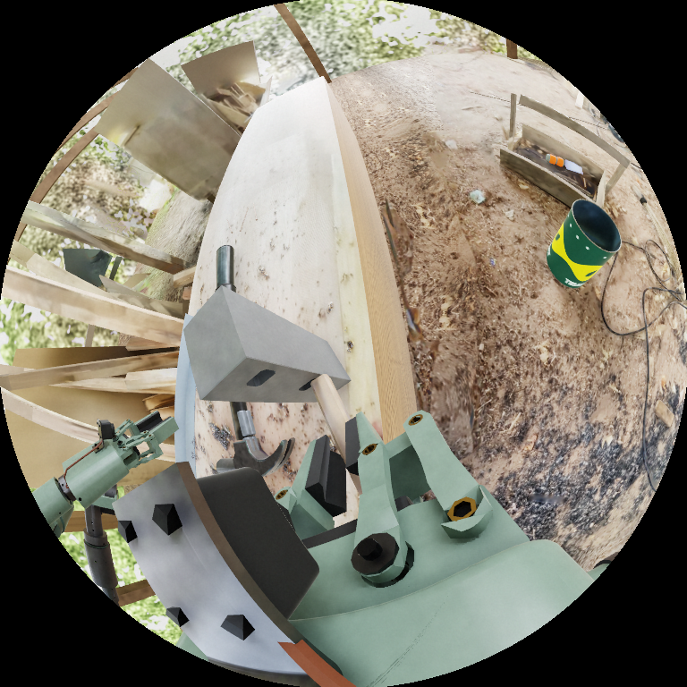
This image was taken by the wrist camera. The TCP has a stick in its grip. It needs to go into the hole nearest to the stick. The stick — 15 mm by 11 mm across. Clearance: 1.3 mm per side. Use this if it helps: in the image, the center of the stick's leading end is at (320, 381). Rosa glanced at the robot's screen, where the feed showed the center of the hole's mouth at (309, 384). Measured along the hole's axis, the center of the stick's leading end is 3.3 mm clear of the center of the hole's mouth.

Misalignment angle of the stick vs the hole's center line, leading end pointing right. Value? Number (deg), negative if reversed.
+5

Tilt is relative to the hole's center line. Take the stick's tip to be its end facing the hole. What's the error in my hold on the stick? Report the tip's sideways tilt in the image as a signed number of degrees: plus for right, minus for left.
5°

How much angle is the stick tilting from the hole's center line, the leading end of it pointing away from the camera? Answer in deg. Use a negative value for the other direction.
+23

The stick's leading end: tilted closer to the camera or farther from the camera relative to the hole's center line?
farther

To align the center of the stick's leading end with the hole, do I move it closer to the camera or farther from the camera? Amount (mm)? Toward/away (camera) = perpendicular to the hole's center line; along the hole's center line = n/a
Can't tell exactly from this view: somewhere between 1 mm farther and 13 mm farther. I'd look again from closer, or from another side.

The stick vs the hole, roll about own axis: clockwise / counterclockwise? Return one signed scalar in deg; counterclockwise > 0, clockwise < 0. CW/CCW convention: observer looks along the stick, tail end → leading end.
-9

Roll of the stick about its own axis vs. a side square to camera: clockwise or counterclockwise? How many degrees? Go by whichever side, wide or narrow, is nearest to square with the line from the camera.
counterclockwise, 14°

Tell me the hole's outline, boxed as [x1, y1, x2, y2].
[296, 378, 321, 390]

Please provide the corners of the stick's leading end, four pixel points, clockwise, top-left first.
(309, 383), (325, 372), (331, 379), (316, 389)

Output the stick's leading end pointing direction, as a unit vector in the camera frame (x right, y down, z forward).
[-0.37, -0.59, 0.72]

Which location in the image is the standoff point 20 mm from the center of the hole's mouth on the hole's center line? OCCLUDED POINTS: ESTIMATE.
(321, 406)

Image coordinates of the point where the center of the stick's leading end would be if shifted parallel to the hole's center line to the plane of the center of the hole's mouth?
(318, 377)

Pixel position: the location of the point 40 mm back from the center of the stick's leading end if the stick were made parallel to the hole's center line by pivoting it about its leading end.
(346, 425)

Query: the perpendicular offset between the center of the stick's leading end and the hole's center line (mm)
10 mm
